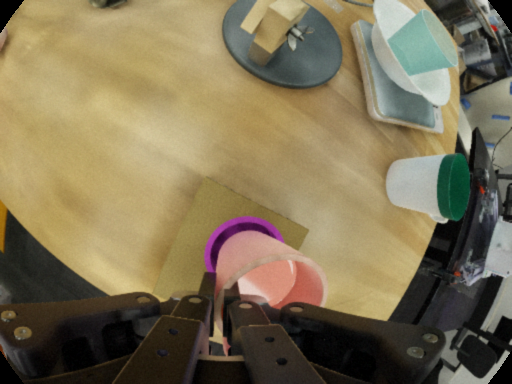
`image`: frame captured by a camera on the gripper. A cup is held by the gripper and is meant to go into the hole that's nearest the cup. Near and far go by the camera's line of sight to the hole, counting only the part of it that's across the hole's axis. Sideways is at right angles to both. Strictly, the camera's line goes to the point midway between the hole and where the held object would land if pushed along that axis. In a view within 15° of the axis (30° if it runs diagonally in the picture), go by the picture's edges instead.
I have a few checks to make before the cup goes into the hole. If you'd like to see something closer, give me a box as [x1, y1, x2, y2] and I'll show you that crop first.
[160, 200, 310, 350]
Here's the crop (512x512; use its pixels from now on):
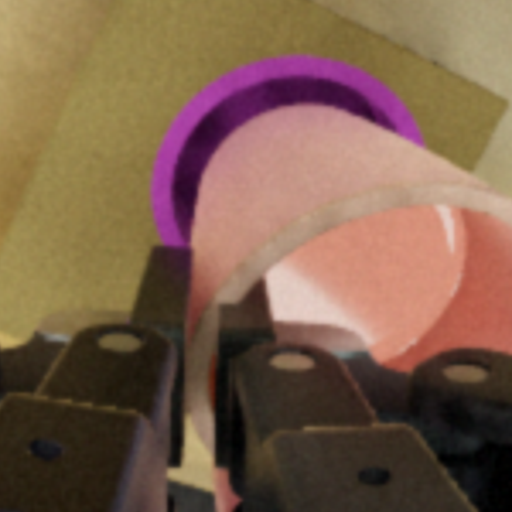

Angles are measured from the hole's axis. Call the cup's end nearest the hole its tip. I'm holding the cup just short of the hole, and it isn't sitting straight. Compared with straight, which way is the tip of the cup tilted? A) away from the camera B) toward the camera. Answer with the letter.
B

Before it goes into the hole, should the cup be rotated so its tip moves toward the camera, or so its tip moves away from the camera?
It should be rotated so its tip moves away from the camera.
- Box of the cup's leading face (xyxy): [197, 102, 394, 283]
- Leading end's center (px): (298, 198)

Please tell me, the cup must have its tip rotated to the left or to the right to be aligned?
To the right.

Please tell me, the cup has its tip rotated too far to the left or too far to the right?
Too far to the left.
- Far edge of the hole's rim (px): (338, 286)
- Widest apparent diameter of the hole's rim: 241 px
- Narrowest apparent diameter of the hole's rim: 218 px
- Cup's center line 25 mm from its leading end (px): (326, 248)
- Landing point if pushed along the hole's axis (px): (296, 192)
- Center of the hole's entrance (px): (294, 193)
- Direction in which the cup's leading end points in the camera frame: [-0.26, -0.11, 0.96]
